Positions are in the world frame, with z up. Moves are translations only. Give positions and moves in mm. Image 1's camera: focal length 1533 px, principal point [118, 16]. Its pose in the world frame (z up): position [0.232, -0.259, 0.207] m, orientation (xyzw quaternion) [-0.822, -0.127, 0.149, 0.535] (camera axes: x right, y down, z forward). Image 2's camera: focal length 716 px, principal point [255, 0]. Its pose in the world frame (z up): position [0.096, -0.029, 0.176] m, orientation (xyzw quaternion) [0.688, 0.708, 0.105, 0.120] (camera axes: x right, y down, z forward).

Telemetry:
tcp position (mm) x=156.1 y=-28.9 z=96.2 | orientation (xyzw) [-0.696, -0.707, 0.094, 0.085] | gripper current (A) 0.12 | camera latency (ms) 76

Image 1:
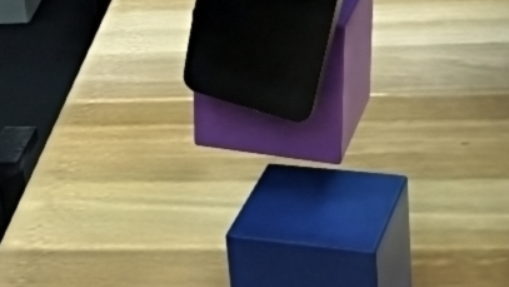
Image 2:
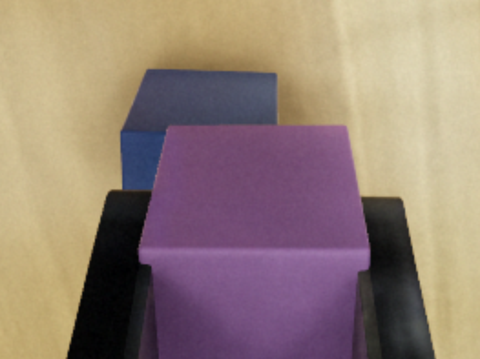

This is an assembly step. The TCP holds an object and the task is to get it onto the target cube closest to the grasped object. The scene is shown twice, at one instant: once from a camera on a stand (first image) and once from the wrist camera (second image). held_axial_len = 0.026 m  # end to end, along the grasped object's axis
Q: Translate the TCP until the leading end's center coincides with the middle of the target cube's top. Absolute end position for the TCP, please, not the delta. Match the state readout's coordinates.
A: x=164.3 y=-38.8 z=86.3

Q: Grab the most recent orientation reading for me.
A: [-0.696, -0.707, 0.094, 0.085]
